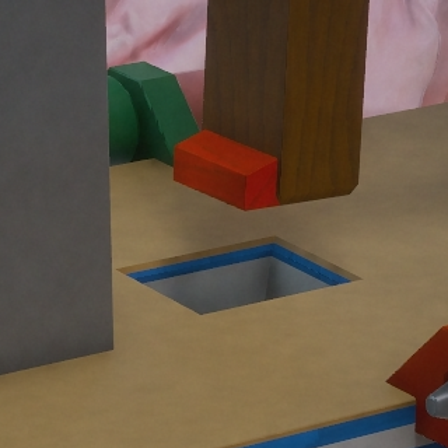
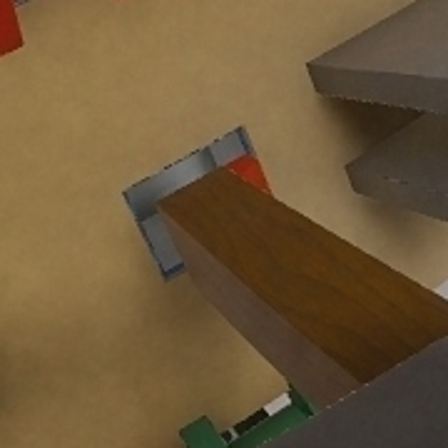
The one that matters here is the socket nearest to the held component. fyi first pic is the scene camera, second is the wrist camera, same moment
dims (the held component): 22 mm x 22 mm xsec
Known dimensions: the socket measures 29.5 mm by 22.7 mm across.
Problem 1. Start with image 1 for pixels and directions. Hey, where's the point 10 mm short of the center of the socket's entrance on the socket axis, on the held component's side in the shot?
[240, 216]
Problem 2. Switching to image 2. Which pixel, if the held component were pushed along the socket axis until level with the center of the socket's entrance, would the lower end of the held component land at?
[191, 201]
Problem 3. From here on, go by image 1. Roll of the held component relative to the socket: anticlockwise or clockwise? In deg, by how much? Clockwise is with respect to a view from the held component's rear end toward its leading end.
1° anticlockwise
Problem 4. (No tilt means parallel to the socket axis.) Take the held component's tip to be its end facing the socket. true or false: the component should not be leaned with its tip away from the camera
false
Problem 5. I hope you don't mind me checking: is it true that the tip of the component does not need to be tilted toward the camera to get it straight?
Yes
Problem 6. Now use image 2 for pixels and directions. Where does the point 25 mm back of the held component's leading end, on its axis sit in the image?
[271, 257]
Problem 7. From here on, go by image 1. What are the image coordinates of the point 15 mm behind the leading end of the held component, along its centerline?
[267, 97]
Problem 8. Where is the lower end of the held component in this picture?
[262, 187]
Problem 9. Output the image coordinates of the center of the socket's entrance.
[239, 274]
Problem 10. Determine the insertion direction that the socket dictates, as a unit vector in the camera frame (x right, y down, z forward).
[-0.01, 0.93, 0.36]
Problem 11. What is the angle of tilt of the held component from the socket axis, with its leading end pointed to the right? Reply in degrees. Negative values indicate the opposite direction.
-1
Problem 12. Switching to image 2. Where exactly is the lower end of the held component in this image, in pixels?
[218, 217]
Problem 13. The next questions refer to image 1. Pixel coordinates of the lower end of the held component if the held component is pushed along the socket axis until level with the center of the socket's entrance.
[260, 275]
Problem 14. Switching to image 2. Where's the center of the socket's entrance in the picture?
[204, 204]
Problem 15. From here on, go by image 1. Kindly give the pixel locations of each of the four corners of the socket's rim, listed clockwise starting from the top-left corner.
[117, 269], [274, 236], [361, 279], [201, 314]
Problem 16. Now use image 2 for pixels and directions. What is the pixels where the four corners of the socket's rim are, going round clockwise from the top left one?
[122, 191], [243, 125], [280, 214], [165, 281]
